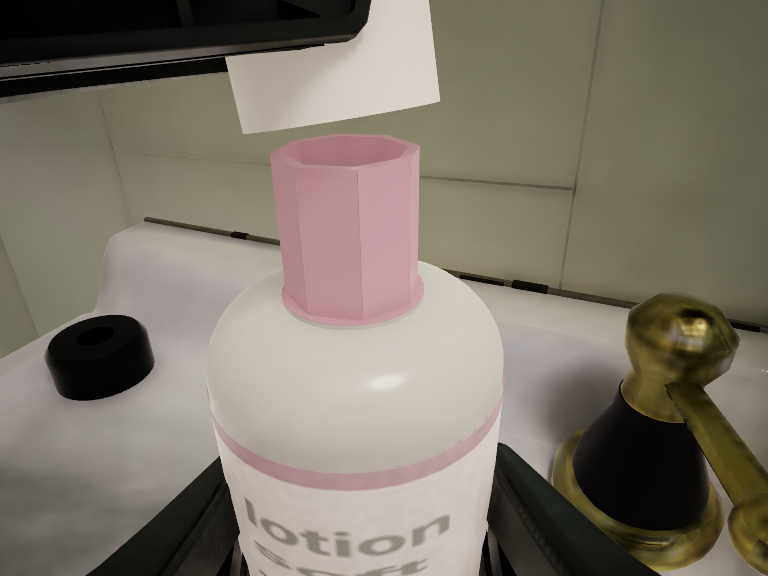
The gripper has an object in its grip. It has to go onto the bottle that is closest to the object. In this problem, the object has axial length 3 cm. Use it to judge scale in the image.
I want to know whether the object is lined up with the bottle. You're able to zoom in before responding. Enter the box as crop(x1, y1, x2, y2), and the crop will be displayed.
crop(160, 0, 460, 300)
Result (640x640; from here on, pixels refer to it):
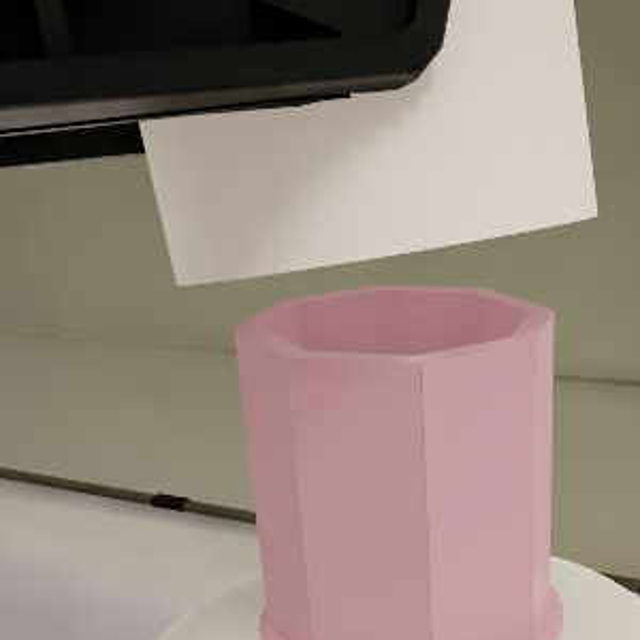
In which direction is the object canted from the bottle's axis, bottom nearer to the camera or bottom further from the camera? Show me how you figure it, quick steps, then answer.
If it were straight, the object would be seen about 80° from end-on
It's seen about 89° from end-on
Its tail end leans 89 - 80 = 9° further from the camera, so its bottom points nearer to the camera
Answer: Nearer
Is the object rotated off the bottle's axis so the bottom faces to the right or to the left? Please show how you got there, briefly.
Bottom at (388, 249)
10 mm back along its center line: (354, 54)
If it were straight, that would be at (376, 51)
The difference has a component of 23.2 px to the left
At about 19.04 px/mm, that's 23.2 / 19.04 = 1.2 mm
Its tail end leans asin(1.2 / 10) = 7° that way, so its bottom points to the right
Answer: Right
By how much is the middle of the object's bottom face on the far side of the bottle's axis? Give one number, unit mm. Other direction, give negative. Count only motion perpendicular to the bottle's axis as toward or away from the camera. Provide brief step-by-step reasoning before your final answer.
Bottom at (388, 249), bottle at (394, 318)
Gap along the axis ≈ 4.0 mm
Pushed straight on, it lands at (392, 319)
Its miss has a component of 1.0 px nearer to the camera
Scale that way ≈ 4.19 px/mm
Offset = 1.0 / 4.19 = 0.2 mm
Answer: -0.2
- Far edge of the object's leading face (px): (391, 243)
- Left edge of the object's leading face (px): (180, 283)
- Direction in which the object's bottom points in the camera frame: [0.15, 0.93, 0.33]
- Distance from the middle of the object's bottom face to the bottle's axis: 0.3 mm
